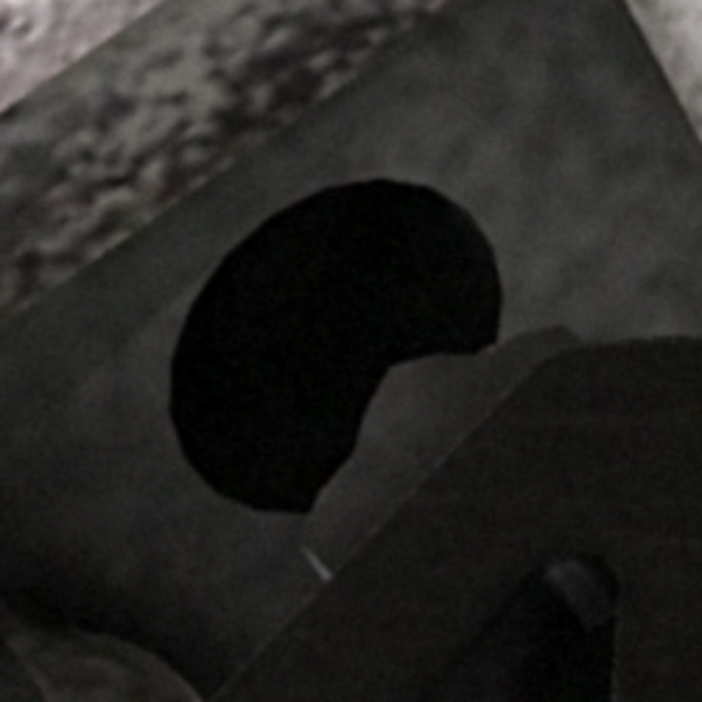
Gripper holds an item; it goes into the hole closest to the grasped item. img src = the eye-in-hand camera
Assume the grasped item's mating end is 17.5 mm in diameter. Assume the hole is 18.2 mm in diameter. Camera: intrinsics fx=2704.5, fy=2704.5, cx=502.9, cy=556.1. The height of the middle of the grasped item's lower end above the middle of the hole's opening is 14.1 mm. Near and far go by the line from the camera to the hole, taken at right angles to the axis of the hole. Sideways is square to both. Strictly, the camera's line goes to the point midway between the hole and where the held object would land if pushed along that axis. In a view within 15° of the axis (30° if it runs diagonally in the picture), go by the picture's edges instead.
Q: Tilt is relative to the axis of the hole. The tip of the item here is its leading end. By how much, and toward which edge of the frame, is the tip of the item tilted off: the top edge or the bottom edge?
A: 2° toward the bottom edge
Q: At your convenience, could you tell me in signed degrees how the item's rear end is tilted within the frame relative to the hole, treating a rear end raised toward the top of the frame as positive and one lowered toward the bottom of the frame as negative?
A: +2°
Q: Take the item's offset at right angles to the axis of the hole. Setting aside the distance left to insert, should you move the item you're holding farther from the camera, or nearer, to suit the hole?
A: Farther
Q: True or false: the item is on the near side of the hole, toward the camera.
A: True
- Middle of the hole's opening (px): (339, 350)
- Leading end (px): (462, 487)
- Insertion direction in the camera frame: [-0.52, -0.52, 0.68]
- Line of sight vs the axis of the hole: 42°
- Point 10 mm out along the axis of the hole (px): (443, 451)
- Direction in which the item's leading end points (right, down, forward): [-0.54, -0.50, 0.67]
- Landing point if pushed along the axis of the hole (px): (313, 340)
